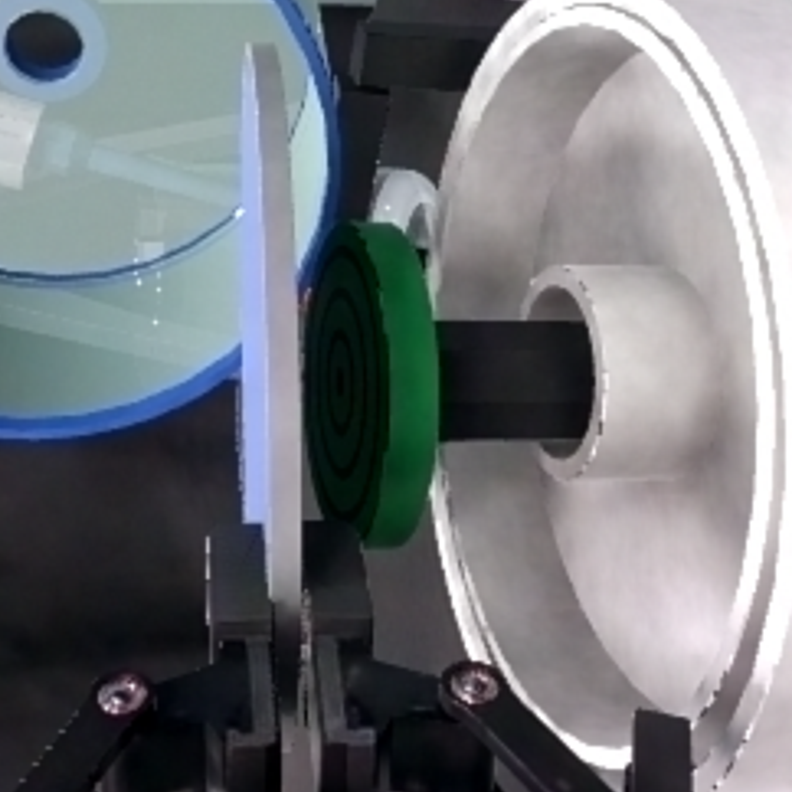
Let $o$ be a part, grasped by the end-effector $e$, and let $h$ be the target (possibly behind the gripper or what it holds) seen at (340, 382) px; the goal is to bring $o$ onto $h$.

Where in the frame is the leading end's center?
[276, 382]

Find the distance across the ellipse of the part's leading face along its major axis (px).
711

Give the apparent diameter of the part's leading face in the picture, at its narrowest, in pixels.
39

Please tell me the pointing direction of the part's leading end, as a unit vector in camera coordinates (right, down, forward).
[1.00, -0.01, 0.02]

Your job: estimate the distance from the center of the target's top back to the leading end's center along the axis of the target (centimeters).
1.18

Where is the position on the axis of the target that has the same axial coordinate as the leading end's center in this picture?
[270, 382]

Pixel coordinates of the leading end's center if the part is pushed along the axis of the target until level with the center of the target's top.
[346, 382]

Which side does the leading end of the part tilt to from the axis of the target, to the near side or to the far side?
Near side

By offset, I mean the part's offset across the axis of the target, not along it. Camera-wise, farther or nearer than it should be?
Nearer

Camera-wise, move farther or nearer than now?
Farther

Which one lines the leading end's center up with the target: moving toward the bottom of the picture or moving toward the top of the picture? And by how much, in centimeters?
0.01 cm down
